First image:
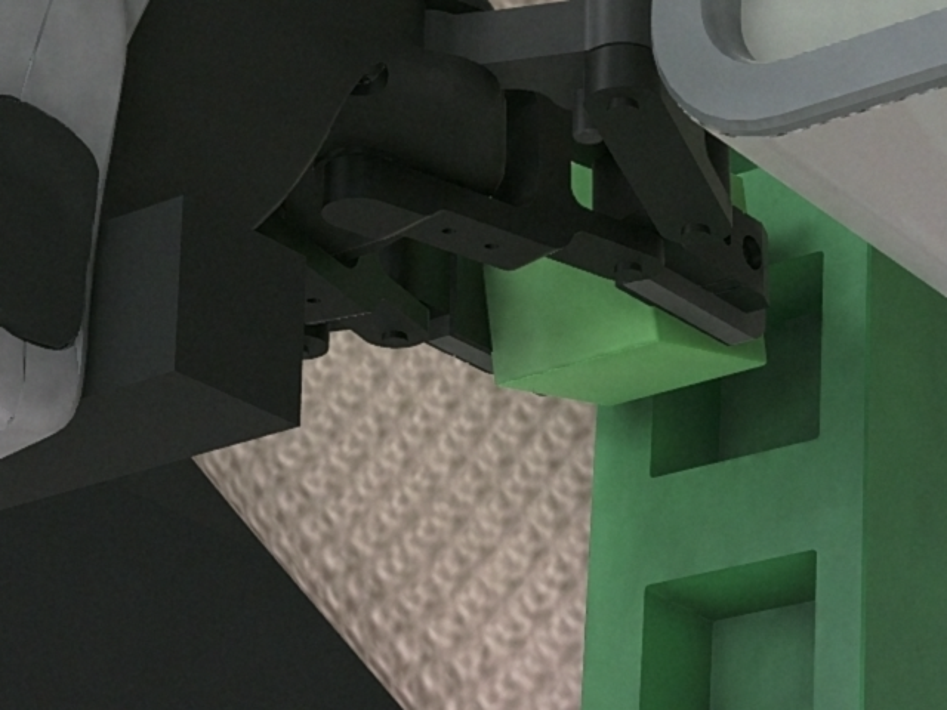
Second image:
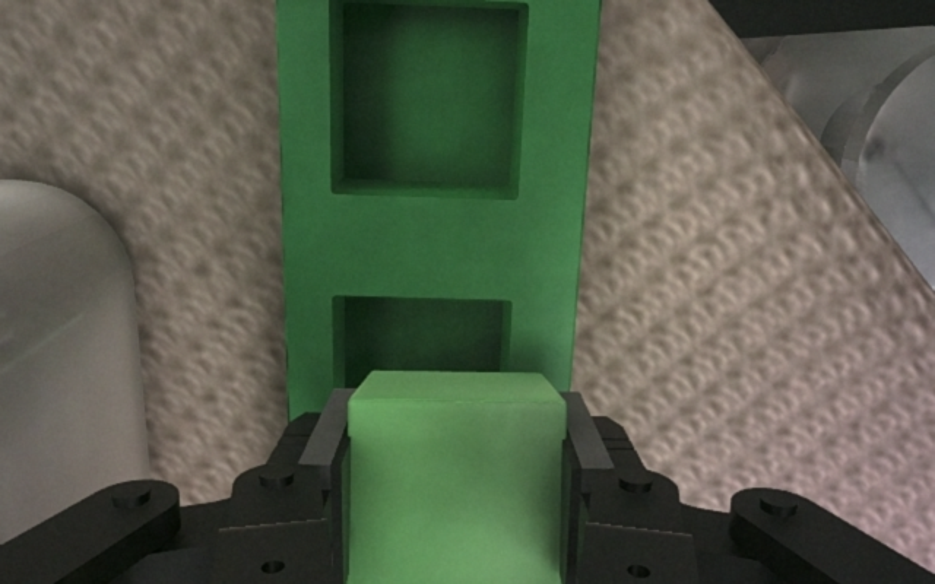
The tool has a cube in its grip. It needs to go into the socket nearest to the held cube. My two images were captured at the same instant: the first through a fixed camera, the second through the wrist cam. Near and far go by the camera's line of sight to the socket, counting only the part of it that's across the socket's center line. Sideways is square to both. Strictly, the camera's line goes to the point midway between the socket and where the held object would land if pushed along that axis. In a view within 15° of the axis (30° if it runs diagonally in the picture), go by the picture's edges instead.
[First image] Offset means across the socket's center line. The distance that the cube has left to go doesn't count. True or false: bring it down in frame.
True
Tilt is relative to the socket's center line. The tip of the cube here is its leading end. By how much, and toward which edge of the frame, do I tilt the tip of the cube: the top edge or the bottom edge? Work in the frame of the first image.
11° toward the bottom edge
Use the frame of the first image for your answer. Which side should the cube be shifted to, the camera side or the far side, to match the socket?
The camera side, 14 mm.
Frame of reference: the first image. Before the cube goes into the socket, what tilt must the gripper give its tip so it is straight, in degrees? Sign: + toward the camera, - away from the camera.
+10°
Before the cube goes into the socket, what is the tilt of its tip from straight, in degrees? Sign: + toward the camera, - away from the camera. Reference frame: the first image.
-10°
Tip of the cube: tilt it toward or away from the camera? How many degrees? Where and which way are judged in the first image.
Toward, 10°
